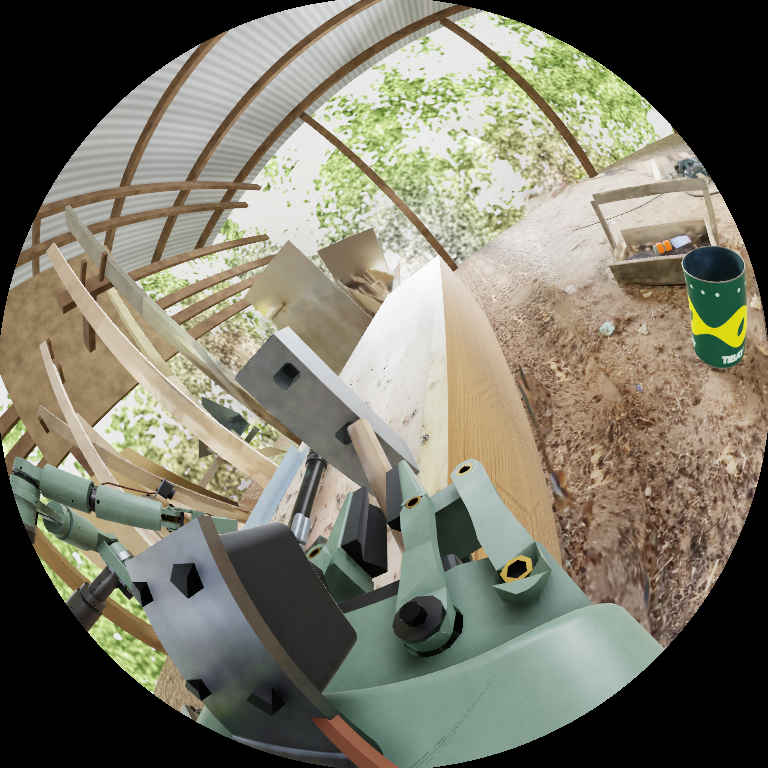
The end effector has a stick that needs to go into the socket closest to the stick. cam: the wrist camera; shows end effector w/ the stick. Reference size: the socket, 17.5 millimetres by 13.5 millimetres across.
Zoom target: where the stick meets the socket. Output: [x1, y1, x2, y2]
[290, 360, 430, 500]
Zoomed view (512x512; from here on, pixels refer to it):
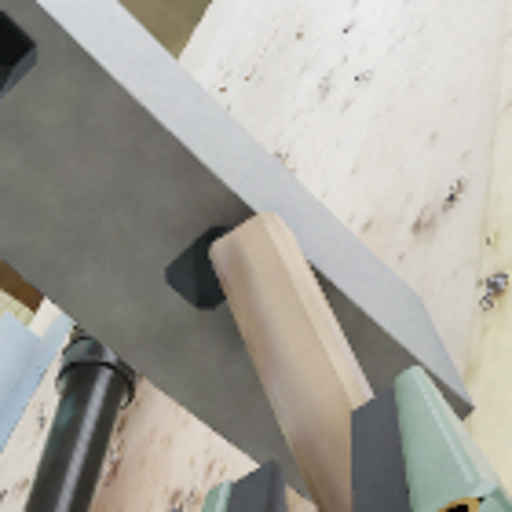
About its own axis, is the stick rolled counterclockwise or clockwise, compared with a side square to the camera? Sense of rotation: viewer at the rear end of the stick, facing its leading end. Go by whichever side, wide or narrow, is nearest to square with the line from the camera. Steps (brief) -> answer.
Across its leading end, its midline runs from [218, 263] to [282, 221]
Square to the camera, that would run from [214, 258] to [285, 226]
So it's rolled about 14° counterclockwise
Final answer: counterclockwise
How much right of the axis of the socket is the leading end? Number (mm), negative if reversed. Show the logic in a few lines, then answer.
Leading end at [250, 242], socket at [212, 268]
Gap along the axis ≈ 3.3 mm
Pushed straight in, it lands at [248, 235]
Its miss has a component of 40.4 px right
Scale that way ≈ 5.11 px/mm
Offset = 40.4 / 5.11 = 7.9 mm
Final answer: 7.9
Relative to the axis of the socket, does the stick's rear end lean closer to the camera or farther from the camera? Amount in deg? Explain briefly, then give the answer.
Leading end at [250, 242]
30 mm back along its center line: [305, 362]
If it were straight, that would be at [265, 322]
The difference has a component of 54.2 px farther from the camera
At about 4.98 px/mm, that's 54.2 / 4.98 = 10.9 mm
Its rear end leans asin(10.9 / 30) = 21° that way, so its leading end points closer to the camera
Final answer: 21 degrees farther
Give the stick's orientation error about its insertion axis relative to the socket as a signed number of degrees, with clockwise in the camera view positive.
9°
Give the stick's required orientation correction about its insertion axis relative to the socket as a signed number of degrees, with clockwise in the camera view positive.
-9°
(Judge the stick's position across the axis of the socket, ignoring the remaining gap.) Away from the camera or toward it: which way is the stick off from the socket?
toward
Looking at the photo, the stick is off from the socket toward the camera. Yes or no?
Yes
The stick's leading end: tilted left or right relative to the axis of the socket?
left
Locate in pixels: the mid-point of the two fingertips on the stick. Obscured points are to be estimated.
[351, 494]
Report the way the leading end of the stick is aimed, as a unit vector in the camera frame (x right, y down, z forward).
[-0.37, -0.59, 0.72]
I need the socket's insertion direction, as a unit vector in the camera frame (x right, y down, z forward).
[-0.17, -0.29, 0.94]
